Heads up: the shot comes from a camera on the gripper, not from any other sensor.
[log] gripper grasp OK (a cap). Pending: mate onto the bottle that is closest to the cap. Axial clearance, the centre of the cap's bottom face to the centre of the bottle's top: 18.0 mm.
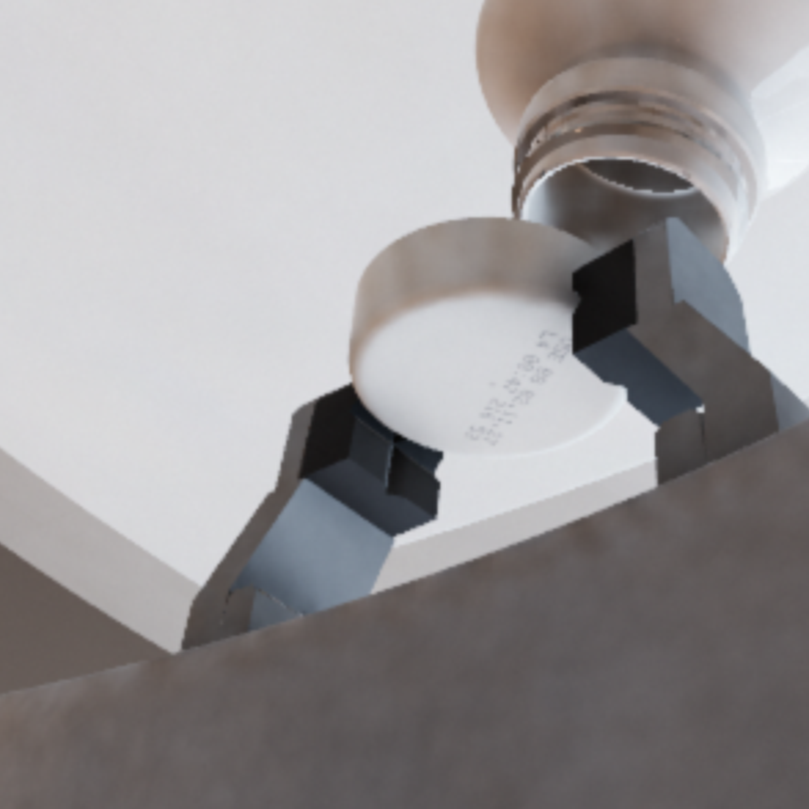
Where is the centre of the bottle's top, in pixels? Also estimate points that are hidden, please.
(624, 234)
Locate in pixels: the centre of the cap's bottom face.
(492, 312)
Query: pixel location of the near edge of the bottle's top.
(649, 155)
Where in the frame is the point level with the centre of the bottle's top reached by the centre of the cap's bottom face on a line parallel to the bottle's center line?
(521, 224)
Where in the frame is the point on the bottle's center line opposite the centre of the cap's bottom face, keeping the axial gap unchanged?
(603, 325)
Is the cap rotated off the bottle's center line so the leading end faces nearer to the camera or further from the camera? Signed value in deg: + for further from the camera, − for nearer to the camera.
4
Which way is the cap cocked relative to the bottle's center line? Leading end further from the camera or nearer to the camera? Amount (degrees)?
further, 4°
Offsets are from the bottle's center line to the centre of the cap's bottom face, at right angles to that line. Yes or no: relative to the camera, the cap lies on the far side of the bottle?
Yes
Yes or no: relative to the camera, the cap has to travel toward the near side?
Yes
